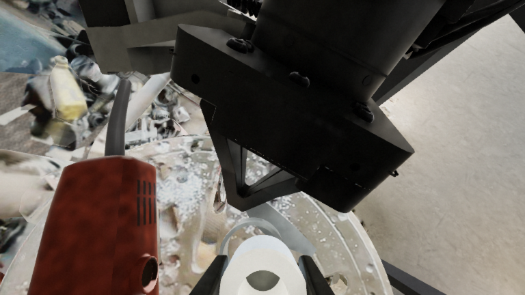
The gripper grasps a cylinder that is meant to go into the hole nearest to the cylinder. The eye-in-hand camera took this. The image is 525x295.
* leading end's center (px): x=262, y=269
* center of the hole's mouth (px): x=252, y=257
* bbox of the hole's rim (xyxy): [222, 225, 282, 291]
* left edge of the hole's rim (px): x=222, y=255
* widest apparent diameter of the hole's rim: 66 px
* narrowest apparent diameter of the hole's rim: 60 px
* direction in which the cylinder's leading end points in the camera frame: [0.00, 0.25, 0.97]
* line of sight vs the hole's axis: 16°
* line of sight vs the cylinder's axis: 17°
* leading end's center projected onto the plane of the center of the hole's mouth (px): x=262, y=263
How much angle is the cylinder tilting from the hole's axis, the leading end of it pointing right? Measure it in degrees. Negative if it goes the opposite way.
0
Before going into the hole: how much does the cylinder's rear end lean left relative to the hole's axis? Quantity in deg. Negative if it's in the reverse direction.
0
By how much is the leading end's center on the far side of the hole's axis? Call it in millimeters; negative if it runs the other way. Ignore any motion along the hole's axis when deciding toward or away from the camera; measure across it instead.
2.6
